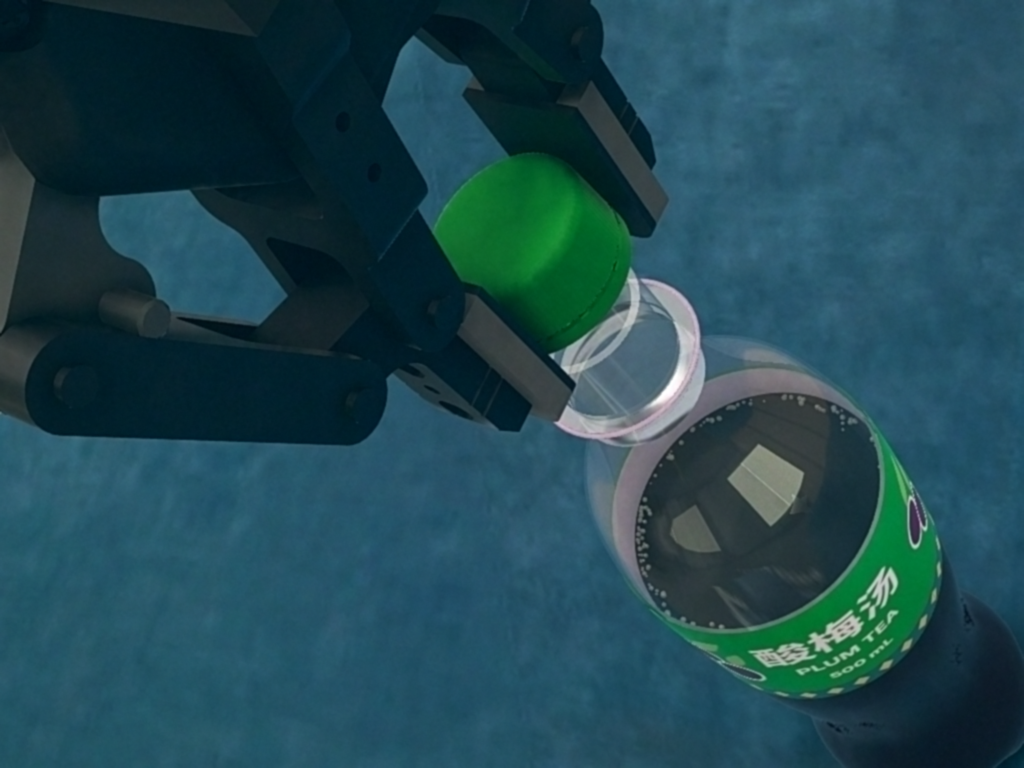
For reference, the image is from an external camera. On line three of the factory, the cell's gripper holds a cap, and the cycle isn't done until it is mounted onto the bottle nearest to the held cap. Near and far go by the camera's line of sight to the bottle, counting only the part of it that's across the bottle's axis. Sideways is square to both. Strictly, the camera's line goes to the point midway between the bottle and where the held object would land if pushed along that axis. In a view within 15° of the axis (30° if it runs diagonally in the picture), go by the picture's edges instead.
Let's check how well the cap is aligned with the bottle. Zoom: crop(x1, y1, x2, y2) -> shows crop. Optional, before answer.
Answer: crop(400, 170, 740, 510)
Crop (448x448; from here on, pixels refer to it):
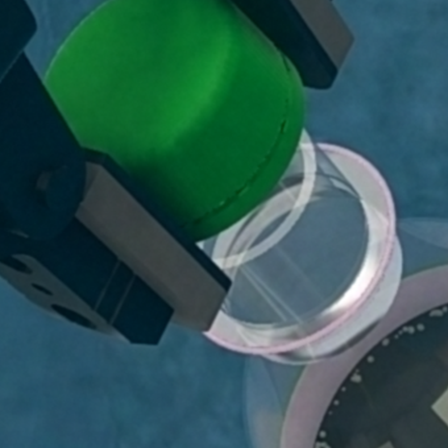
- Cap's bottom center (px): (201, 143)
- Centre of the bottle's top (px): (230, 186)
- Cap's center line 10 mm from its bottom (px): (159, 101)
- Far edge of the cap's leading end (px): (149, 85)
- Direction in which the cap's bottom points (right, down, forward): [0.54, 0.46, 0.70]
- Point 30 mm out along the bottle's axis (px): (120, 65)
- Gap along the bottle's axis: 12 mm
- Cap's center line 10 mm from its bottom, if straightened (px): (164, 102)
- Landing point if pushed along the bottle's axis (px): (244, 190)

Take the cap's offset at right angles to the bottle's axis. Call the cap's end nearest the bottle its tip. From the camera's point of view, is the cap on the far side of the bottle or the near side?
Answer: The near side

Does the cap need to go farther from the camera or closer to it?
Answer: Farther from the camera, by 2 mm.

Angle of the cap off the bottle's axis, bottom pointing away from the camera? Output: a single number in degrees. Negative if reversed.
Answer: -4.1

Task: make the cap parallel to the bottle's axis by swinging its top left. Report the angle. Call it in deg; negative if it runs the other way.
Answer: -2.7
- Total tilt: 4.9°
